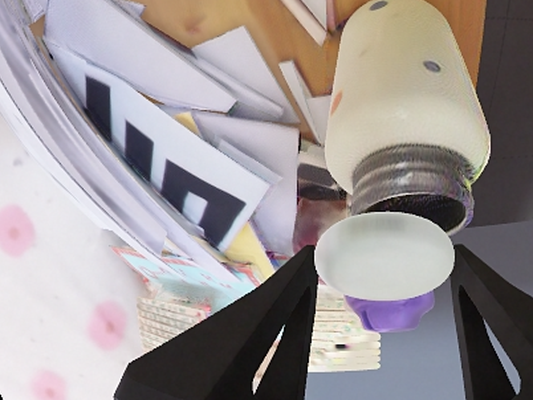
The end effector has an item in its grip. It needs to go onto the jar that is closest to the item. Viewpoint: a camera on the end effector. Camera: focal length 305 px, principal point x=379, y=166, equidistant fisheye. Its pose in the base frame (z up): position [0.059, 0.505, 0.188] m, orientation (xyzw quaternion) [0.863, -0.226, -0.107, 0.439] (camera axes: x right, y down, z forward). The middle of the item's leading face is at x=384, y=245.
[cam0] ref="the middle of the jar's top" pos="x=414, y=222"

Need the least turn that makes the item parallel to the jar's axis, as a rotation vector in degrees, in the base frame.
[9, -4, 0]
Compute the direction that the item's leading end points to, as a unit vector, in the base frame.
[-0.07, -0.15, -0.99]
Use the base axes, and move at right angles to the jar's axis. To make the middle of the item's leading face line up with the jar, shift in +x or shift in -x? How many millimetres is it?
+x, 10 mm
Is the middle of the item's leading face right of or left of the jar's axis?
left
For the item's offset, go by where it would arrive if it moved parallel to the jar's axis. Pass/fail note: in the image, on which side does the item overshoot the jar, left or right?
Left
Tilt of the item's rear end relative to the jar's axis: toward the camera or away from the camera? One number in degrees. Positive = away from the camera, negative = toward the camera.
-10
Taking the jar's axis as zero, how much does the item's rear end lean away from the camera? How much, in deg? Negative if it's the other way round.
-10
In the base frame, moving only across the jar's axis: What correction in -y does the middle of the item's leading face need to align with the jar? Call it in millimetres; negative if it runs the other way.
+6
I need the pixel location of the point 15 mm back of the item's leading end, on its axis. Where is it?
x=384, y=281
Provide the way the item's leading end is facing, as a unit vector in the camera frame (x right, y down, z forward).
[0.00, -0.70, 0.72]
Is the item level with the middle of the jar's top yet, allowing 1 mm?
no
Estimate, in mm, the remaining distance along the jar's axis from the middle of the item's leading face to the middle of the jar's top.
10 mm
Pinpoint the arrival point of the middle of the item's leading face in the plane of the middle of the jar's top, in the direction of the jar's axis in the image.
x=383, y=222
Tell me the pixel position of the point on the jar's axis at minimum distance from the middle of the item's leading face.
x=415, y=244
